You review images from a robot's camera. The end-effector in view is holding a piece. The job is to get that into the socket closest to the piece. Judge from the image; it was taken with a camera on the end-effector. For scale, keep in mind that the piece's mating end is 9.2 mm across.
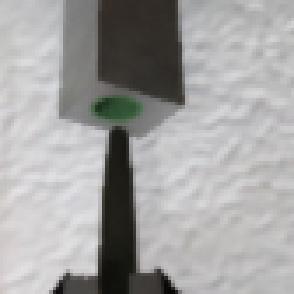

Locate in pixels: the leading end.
[118, 129]
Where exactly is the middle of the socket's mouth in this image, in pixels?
[116, 108]
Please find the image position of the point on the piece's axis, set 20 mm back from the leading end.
[118, 206]
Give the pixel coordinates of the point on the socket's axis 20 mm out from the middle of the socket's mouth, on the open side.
[116, 183]
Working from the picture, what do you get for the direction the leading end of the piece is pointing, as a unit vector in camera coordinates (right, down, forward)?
[-0.04, -0.88, 0.47]
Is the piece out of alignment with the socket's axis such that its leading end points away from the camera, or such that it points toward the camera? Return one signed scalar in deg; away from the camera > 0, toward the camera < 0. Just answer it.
0
